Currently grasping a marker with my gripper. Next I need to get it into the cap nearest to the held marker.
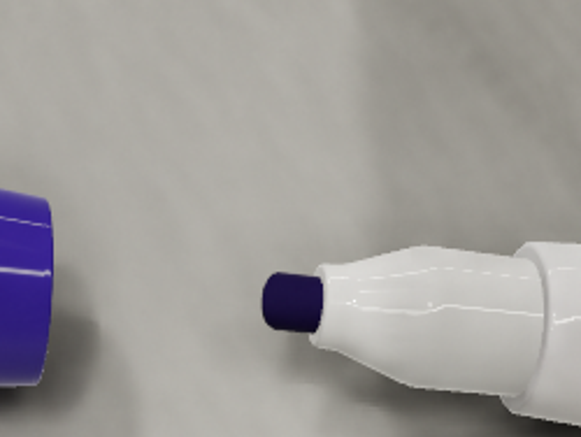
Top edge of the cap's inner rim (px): (45, 210)

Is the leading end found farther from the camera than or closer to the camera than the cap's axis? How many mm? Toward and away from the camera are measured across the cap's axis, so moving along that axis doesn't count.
3.3 mm closer

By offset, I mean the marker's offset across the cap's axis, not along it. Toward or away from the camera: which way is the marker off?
Toward the camera
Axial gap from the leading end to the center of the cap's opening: 15.0 mm
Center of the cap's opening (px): (41, 291)
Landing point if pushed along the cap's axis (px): (47, 279)
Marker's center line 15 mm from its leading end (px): (446, 319)
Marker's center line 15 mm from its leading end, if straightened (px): (446, 315)
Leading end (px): (258, 298)

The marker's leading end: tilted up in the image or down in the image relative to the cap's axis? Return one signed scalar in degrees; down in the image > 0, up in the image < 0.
-1

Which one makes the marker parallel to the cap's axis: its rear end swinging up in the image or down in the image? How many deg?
1° up

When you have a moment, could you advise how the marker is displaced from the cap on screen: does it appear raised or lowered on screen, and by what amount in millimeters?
Raised, 1.0 mm

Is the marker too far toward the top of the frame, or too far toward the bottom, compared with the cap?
Too far toward the top
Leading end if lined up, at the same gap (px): (248, 309)
